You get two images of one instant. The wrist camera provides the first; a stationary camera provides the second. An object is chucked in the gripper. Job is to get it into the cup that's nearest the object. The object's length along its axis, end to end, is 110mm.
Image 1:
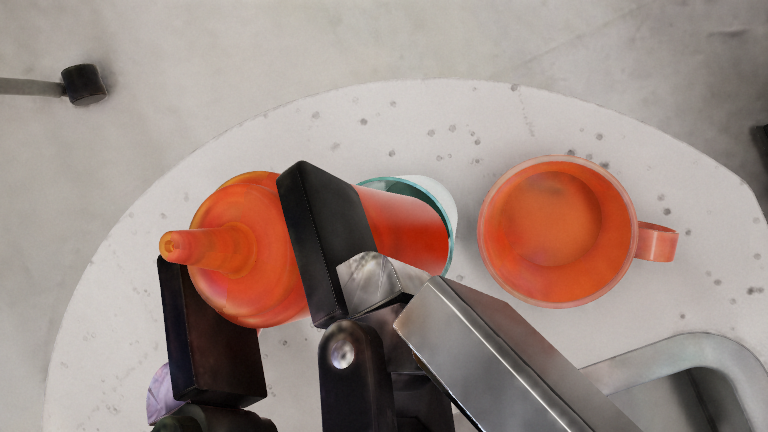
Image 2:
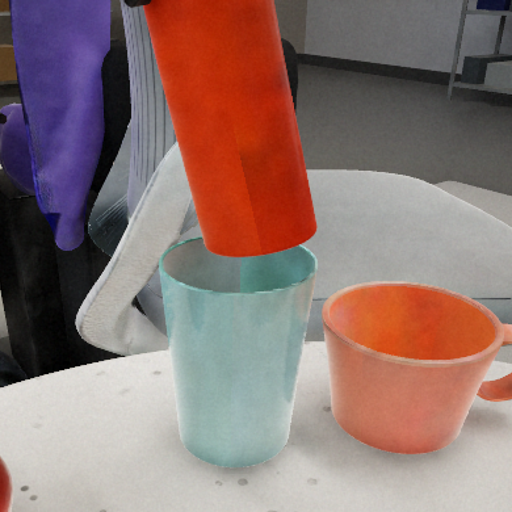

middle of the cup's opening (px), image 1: [386, 244]
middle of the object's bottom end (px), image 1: [402, 245]
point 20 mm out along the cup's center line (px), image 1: [373, 255]
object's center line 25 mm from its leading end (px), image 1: [374, 250]
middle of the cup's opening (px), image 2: [238, 260]
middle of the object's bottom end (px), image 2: [260, 238]
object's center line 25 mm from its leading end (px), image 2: [248, 155]
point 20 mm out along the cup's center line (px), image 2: [239, 196]
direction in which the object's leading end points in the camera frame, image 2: [0.18, 0.90, 0.39]
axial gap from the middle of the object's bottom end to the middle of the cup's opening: 6.2 mm
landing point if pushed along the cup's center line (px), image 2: [260, 257]
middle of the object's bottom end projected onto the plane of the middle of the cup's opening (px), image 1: [405, 242]
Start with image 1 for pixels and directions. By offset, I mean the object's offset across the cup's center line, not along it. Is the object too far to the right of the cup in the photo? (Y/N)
Y
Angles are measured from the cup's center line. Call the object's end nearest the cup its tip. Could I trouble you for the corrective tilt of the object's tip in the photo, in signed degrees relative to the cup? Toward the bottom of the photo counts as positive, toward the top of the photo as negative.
-6°
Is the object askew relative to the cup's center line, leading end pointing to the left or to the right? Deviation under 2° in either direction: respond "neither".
right
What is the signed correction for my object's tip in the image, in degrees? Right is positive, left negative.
-9°
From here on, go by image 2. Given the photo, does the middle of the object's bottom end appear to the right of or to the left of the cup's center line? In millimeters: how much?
6.6 mm right
